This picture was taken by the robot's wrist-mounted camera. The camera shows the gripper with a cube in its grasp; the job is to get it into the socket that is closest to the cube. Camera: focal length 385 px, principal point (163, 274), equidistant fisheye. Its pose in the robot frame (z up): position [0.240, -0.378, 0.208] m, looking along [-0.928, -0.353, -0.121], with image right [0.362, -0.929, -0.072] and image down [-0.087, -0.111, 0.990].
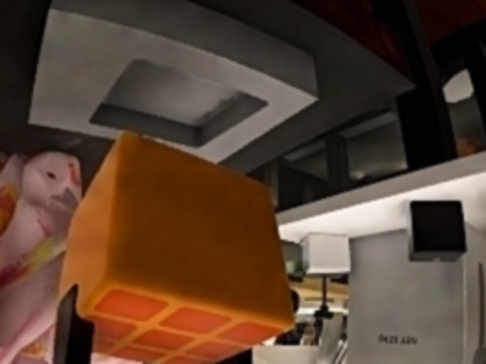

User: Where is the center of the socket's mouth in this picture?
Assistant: (172, 110)
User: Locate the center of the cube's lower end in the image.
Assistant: (164, 200)
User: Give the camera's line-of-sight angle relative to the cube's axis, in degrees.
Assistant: 49°
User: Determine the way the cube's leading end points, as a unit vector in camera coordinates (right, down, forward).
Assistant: [0.06, -0.86, 0.50]
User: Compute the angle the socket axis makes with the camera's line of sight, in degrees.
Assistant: 59°
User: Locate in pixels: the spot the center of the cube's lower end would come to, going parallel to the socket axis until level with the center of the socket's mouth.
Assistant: (171, 103)
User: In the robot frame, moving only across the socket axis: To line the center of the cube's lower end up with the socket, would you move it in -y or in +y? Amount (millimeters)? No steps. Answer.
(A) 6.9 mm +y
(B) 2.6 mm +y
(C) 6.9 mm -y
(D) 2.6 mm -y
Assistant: D
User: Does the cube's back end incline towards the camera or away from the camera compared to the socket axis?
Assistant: towards
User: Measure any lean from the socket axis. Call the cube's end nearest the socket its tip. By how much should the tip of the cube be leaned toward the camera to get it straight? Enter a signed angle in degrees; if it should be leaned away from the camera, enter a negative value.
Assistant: 23°
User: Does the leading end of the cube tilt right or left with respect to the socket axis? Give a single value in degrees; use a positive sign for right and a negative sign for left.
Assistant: 0
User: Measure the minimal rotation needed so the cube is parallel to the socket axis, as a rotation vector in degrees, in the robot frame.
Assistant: [8, -22, 0]
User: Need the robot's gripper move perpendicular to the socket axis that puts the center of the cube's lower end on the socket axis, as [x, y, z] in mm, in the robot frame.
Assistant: [-5.1, -2.6, 0.0]
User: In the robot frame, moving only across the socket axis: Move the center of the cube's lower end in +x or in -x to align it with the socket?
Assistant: -x
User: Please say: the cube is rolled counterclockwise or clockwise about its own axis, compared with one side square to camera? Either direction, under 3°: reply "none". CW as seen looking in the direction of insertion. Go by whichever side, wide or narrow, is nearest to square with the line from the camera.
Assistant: clockwise
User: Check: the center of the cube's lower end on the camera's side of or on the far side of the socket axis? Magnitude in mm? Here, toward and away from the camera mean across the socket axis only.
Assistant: camera's side, 5.7 mm
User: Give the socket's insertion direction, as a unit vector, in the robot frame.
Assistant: [0.00, 0.00, -1.00]
